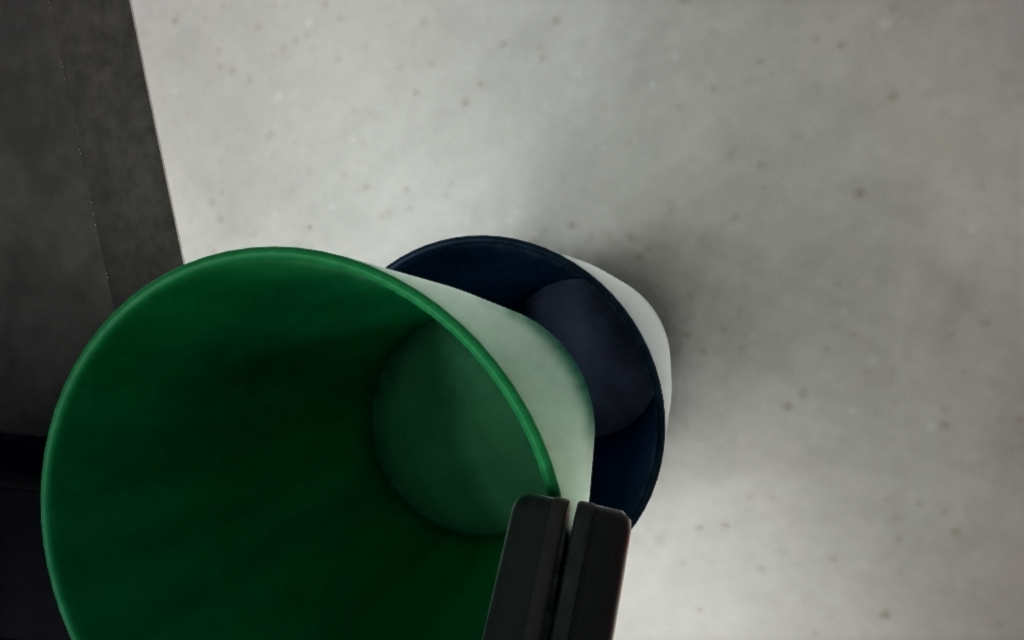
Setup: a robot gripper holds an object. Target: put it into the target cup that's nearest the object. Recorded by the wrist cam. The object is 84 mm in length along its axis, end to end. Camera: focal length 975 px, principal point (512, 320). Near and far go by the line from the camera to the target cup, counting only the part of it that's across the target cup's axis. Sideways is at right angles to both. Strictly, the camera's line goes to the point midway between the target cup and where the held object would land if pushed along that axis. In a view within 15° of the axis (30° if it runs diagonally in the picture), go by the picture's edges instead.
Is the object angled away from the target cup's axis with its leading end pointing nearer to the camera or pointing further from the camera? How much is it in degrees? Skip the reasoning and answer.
Further, 3 deg
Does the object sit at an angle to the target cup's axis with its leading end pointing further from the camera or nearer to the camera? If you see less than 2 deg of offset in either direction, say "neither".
Further
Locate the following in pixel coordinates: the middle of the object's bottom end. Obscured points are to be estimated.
(478, 422)
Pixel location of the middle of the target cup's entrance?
(482, 416)
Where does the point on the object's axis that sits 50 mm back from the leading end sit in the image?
(383, 484)
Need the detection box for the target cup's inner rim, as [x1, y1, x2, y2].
[327, 243, 656, 582]
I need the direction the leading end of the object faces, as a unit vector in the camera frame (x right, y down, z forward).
[0.28, -0.10, 0.95]
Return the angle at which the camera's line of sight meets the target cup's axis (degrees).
25 deg
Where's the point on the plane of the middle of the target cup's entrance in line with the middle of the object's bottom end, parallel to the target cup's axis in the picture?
(483, 419)
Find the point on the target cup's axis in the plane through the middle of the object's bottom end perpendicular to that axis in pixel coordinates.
(477, 419)
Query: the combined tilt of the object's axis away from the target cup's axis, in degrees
3 deg
